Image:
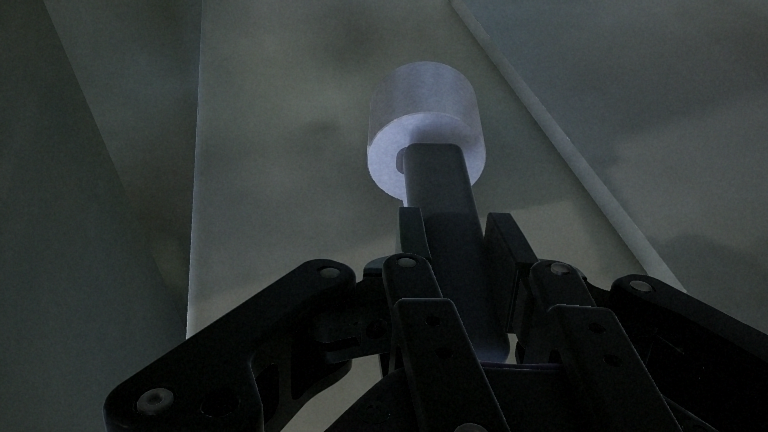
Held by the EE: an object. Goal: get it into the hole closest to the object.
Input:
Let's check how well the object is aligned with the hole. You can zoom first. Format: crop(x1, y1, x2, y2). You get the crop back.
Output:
crop(270, 0, 580, 310)
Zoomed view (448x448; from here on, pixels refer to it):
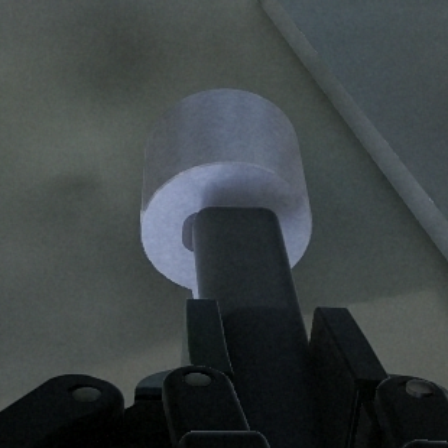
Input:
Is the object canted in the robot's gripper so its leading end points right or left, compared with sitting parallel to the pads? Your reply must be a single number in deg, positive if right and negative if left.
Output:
-3
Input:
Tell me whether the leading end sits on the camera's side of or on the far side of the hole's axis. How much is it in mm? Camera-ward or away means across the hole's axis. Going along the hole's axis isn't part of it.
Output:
camera's side, 12 mm
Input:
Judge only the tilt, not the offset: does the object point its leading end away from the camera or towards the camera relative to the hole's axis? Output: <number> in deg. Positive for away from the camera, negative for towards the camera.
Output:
+1
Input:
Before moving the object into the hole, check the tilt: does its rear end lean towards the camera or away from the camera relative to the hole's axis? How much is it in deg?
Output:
towards, 1°
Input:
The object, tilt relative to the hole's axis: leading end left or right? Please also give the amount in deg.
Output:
left, 4°
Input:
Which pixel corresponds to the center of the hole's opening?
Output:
(225, 234)
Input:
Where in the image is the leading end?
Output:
(233, 219)
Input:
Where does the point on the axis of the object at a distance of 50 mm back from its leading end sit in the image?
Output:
(256, 350)
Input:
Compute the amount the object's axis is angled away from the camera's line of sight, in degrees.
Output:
38°
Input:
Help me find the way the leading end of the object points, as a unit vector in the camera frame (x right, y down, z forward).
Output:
[-0.04, -0.70, 0.71]
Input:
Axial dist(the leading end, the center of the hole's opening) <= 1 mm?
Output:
no
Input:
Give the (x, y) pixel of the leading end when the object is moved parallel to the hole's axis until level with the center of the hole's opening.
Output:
(232, 202)
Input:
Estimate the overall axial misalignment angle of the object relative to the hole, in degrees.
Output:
4°
